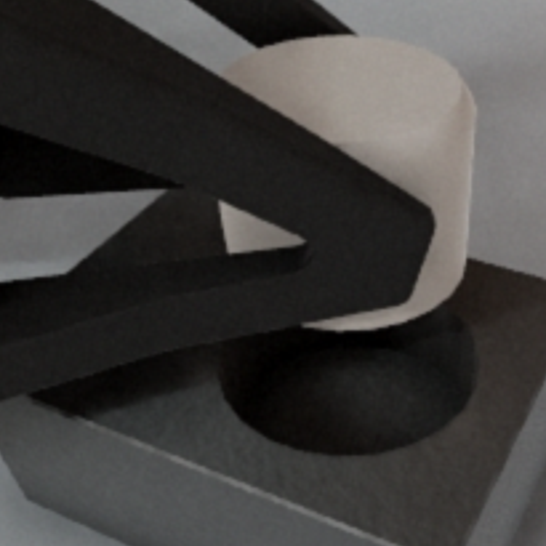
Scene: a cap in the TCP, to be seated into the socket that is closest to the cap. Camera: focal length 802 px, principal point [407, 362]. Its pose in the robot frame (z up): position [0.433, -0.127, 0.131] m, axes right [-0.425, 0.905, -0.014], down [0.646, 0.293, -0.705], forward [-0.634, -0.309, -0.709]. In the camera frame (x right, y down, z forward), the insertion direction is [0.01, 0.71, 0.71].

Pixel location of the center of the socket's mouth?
[348, 357]

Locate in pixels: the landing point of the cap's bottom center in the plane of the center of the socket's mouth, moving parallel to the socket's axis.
[353, 320]

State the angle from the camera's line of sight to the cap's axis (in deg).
54

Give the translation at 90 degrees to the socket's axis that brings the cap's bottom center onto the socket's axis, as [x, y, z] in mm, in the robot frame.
[8.4, 3.5, 0.0]

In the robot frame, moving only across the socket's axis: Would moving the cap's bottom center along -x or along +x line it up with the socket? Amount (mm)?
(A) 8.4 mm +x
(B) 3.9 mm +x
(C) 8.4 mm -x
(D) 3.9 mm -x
A

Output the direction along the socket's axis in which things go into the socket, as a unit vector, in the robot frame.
[0.00, 0.00, -1.00]

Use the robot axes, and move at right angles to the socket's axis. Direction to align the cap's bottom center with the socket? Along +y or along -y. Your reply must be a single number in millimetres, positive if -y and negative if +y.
-3.5

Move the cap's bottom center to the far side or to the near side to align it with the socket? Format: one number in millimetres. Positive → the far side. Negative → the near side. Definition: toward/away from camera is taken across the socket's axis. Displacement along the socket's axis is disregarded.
-9.0

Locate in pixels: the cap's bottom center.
[348, 256]

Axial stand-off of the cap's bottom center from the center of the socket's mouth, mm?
14.0 mm

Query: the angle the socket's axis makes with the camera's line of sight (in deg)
45

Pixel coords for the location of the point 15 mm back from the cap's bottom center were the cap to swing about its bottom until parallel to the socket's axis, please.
[341, 175]

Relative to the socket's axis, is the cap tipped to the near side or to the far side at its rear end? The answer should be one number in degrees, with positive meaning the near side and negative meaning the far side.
-1

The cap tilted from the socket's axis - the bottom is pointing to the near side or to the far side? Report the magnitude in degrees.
1 deg to the near side

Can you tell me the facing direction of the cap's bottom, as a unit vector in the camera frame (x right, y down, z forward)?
[0.01, 0.72, 0.70]

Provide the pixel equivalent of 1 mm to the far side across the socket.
4.2

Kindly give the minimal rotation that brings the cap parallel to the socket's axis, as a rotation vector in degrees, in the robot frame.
[0, 1, 0]
